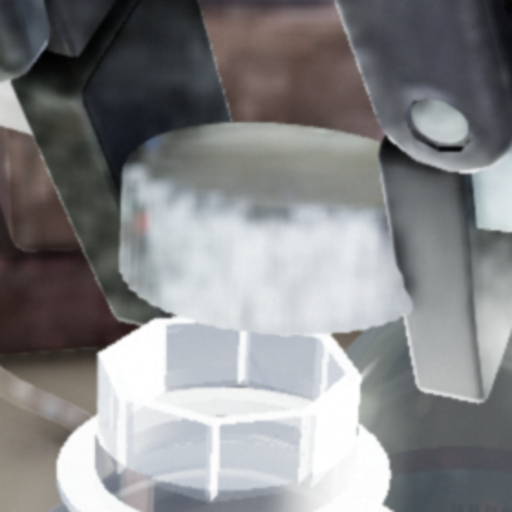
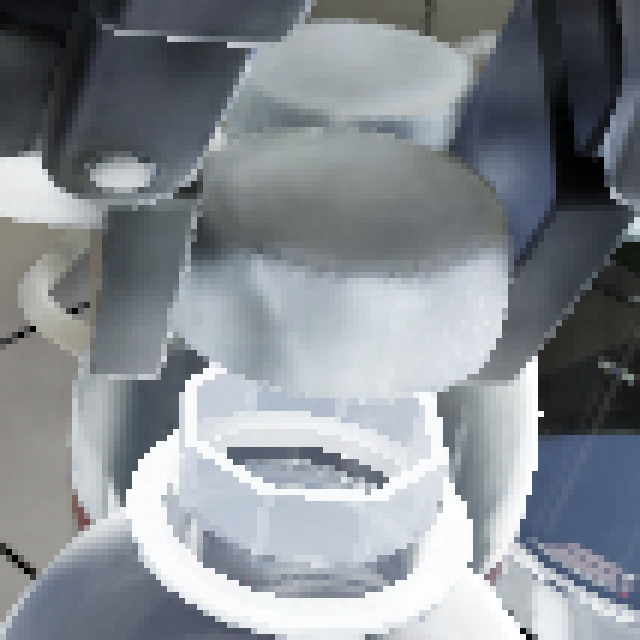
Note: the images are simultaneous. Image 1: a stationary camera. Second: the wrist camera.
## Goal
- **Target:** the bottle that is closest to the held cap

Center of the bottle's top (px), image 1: [231, 363]
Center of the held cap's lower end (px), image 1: [278, 274]
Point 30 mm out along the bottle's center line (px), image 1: [243, 54]
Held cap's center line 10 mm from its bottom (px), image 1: [284, 176]
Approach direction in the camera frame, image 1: [-0.12, 0.91, 0.40]
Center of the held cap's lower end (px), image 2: [328, 309]
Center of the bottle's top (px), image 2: [312, 418]
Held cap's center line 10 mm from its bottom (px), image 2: [343, 209]
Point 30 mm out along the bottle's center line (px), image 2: [362, 109]
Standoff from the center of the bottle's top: 7.1 mm
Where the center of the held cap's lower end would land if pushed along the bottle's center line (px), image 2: [317, 373]
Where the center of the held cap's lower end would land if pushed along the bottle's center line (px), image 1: [275, 339]
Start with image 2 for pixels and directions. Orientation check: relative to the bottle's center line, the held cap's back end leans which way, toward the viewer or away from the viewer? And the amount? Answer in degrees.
1° away
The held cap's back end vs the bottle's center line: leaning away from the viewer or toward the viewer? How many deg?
1° away
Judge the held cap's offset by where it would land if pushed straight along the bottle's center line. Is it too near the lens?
No
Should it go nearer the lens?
Yes
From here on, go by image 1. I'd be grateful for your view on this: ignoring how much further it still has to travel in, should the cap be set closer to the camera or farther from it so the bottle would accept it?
closer
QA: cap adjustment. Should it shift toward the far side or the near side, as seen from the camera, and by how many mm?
Near side, 5.8 mm
